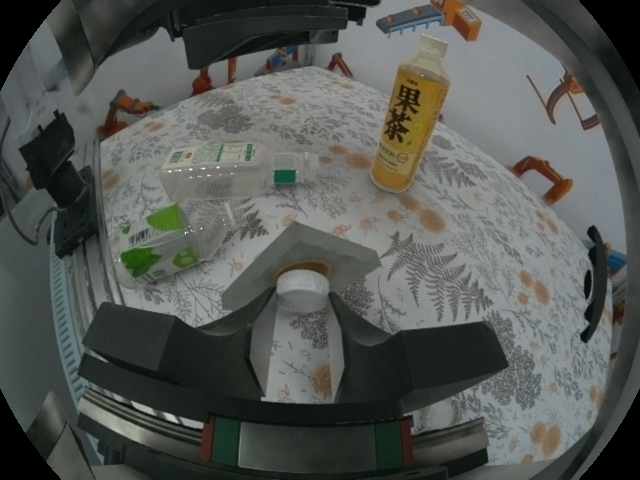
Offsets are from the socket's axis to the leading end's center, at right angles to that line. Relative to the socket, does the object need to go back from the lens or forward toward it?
Forward toward the lens, 3.0 mm.
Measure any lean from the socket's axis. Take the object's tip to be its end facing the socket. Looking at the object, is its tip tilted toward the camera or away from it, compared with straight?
away
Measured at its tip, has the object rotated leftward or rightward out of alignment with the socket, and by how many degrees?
Rightward, 13°
